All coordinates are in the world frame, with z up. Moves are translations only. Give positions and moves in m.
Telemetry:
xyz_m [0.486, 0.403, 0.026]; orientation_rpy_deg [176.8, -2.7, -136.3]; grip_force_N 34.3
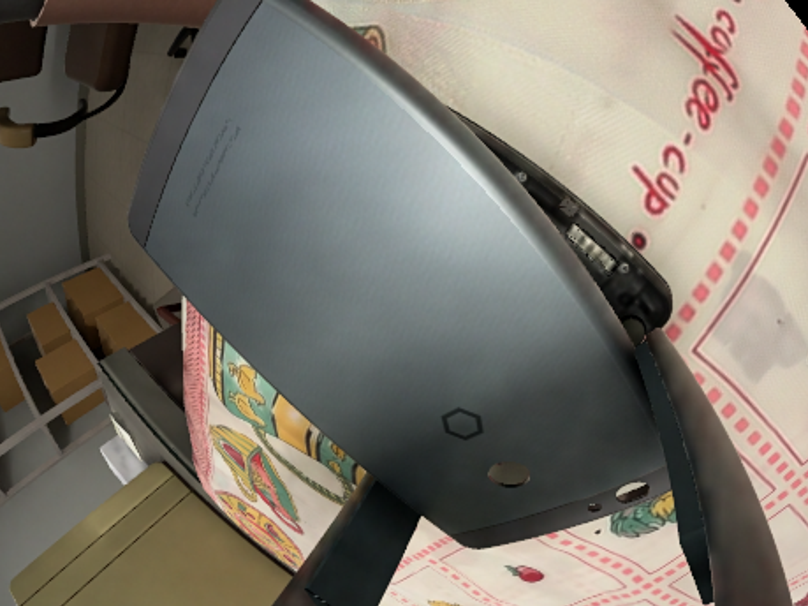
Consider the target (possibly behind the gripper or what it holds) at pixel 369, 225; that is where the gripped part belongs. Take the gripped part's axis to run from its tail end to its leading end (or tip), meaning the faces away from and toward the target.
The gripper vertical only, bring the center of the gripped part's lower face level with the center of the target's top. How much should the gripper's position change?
[0.000, 0.000, -0.023]
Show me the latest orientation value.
[176.8, -2.7, -136.3]
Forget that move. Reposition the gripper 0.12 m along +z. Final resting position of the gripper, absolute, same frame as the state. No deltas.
[0.486, 0.403, 0.146]
